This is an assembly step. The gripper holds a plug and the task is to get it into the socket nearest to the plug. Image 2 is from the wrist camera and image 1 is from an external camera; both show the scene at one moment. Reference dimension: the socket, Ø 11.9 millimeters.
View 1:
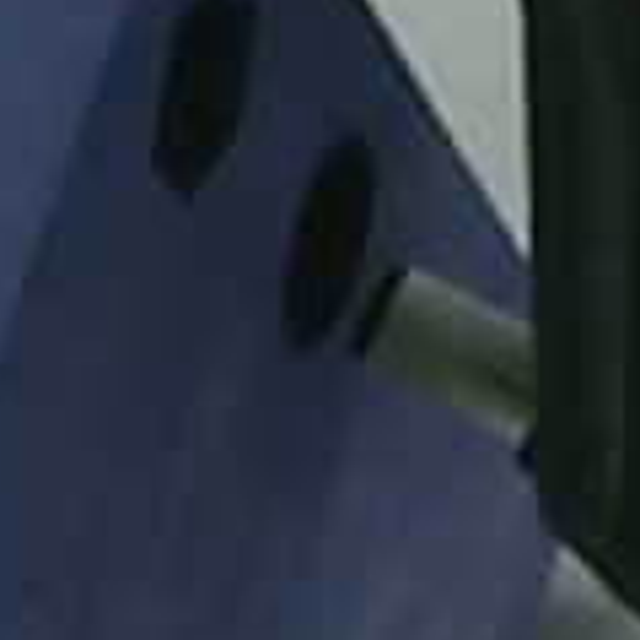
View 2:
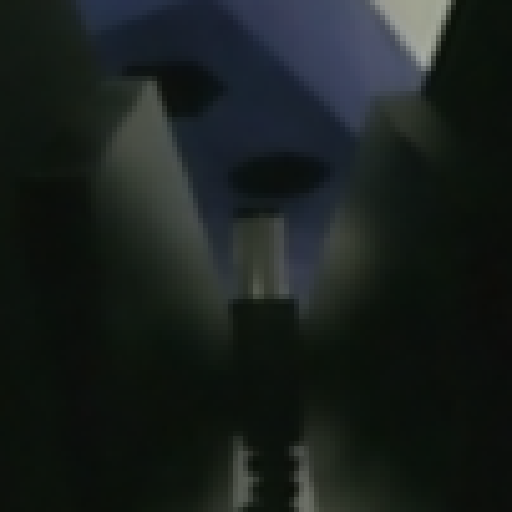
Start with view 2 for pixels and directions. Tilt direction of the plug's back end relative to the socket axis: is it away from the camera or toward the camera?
Away
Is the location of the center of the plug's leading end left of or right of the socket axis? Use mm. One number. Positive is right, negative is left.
-3
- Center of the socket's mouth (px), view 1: (330, 242)
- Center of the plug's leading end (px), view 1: (370, 306)
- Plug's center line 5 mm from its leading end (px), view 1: (457, 350)
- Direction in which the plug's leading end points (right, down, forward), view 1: [-0.88, -0.45, 0.18]
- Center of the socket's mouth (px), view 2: (279, 176)
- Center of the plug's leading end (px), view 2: (256, 208)
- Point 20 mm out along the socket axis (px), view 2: (293, 349)
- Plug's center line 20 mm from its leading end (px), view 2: (268, 386)
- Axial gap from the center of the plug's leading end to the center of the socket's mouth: 3 mm
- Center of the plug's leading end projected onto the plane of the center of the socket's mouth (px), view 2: (254, 180)
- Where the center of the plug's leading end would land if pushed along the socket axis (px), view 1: (309, 288)
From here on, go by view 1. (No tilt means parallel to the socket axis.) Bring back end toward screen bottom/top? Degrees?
Toward screen top, 12°
